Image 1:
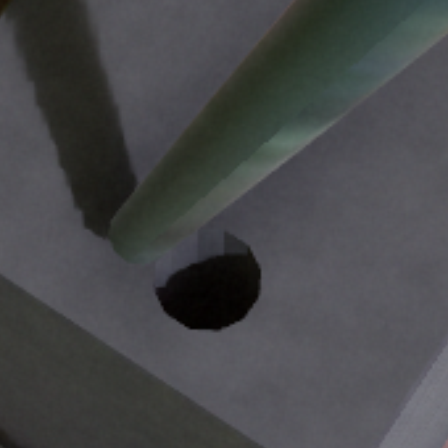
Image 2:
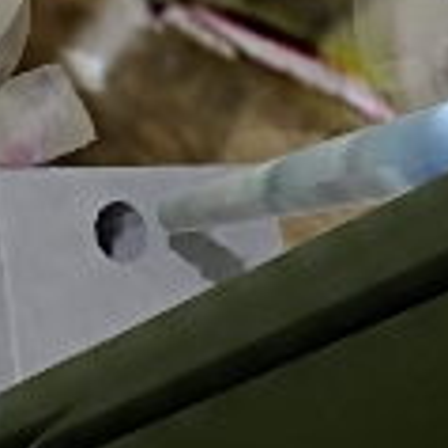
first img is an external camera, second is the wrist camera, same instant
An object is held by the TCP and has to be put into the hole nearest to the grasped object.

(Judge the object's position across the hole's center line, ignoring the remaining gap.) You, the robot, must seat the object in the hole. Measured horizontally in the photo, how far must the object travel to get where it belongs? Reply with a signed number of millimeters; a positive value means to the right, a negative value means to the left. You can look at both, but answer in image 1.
+3.9 mm
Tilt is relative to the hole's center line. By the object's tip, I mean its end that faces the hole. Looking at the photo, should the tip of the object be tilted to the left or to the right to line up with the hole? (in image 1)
To the right.
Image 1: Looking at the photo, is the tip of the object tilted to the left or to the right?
To the left.
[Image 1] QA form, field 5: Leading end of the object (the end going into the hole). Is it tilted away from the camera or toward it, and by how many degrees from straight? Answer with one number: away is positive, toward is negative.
5°
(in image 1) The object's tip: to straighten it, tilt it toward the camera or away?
Toward, by 5°.
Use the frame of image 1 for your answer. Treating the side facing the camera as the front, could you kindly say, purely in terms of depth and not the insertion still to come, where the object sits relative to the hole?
Behind it
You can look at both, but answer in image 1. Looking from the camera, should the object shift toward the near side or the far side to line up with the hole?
Near side
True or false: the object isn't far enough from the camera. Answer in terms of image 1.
False
